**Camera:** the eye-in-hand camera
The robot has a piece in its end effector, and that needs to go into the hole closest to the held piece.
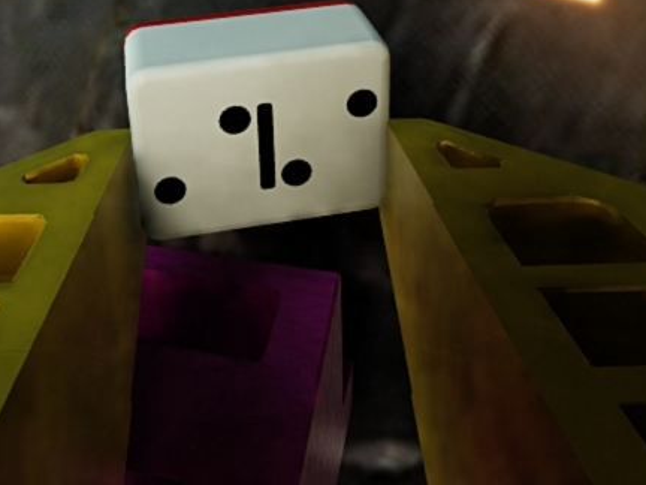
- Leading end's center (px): x=259, y=191
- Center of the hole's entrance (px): x=175, y=307
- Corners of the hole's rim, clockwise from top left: x=103, y=262, x=283, y=290, x=262, y=362, x=62, y=326
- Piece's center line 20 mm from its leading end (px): x=252, y=45
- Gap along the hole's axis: 27 mm
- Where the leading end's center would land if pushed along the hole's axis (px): x=267, y=379
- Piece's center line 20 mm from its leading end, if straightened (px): x=253, y=38
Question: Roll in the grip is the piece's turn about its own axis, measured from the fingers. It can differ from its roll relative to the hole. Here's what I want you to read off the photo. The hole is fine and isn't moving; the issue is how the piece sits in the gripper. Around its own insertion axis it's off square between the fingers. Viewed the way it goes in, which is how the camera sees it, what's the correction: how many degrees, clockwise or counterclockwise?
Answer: 9 degrees clockwise
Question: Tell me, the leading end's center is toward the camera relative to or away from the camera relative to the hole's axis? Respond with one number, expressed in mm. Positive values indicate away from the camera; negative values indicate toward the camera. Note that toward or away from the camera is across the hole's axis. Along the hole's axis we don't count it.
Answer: -14
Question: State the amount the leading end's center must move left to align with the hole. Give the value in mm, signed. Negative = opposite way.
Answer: 12
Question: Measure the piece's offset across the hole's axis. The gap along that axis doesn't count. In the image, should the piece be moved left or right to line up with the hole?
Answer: Left
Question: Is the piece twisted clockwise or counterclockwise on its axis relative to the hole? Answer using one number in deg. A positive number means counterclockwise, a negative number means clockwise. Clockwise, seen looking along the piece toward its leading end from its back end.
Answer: 24
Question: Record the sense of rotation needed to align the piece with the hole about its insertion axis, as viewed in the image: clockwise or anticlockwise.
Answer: clockwise
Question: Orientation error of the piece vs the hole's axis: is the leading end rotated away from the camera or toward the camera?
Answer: Away
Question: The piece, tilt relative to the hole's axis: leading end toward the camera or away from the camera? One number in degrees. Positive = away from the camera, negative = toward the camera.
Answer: 5
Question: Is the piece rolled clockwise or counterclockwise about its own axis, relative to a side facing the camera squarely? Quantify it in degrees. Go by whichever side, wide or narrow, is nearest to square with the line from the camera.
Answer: Counterclockwise, 9 deg
